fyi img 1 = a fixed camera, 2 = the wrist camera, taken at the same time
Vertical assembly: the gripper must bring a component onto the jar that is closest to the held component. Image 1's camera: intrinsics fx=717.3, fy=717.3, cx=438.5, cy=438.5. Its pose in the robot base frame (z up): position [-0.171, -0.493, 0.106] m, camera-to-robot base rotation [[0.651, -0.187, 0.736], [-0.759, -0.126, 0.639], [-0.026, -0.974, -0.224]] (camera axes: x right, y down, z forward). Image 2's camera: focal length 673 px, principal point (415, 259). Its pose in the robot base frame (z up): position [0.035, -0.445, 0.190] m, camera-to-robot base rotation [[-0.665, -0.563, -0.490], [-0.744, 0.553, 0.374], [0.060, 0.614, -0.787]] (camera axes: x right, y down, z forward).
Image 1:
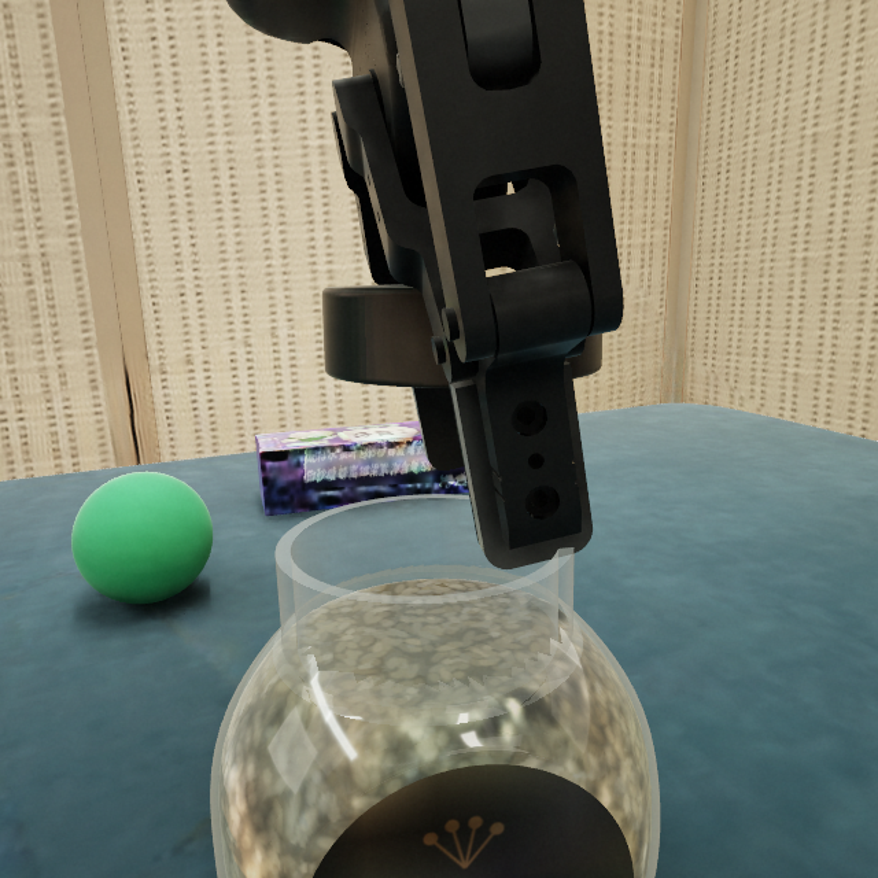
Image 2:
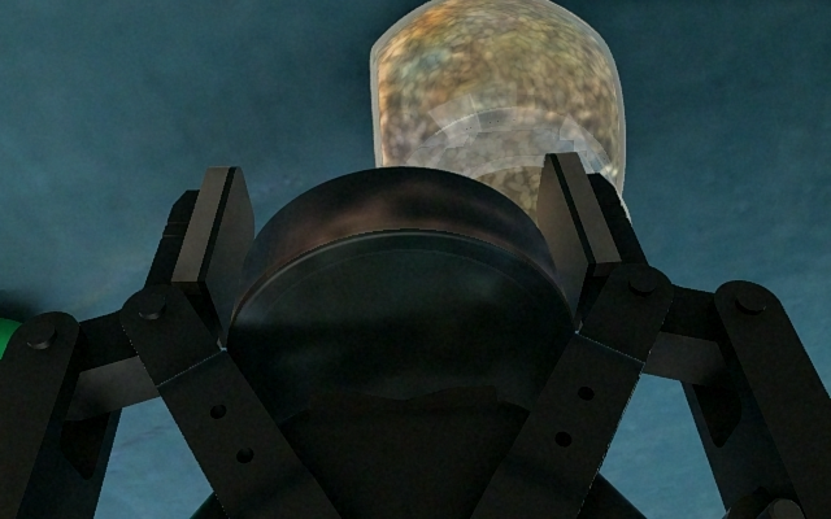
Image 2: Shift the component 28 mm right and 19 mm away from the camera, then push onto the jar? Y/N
Yes. It's already straight, so go ahead.
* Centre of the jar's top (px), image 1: (425, 538)
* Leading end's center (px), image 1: (462, 368)
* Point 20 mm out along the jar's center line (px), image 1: (422, 443)
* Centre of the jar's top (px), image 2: (516, 257)
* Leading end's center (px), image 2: (399, 301)
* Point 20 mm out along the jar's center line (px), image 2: (531, 309)
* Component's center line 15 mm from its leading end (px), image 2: (402, 352)
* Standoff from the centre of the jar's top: 31 mm
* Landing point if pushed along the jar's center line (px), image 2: (394, 218)
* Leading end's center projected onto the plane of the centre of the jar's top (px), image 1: (464, 490)
